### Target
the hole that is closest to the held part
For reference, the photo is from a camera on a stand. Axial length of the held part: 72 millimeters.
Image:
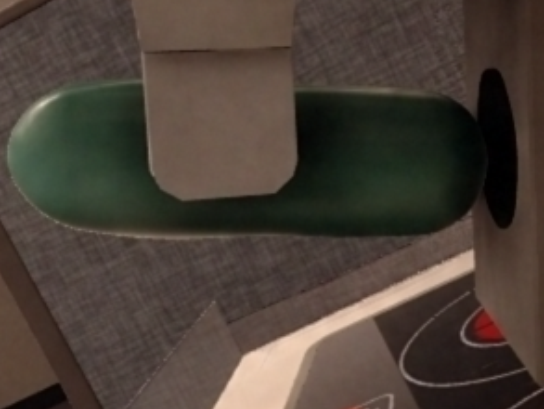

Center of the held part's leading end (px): [483, 162]
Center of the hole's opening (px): [495, 146]
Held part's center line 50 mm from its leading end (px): [163, 158]
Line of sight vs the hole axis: 77 deg
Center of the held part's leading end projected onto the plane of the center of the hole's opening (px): [490, 161]
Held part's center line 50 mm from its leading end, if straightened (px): [168, 188]
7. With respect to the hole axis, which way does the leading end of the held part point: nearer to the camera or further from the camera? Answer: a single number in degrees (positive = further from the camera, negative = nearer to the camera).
6
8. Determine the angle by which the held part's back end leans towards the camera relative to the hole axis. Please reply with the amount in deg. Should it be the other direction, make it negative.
6
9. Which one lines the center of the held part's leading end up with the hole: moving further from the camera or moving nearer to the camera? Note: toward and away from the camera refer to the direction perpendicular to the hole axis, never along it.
Nearer
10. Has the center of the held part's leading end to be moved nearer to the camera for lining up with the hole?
Yes
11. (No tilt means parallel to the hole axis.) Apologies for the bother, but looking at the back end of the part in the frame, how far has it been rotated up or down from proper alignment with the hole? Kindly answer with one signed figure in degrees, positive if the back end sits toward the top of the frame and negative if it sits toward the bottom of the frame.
+5°
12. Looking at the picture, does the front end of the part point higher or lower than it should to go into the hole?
lower
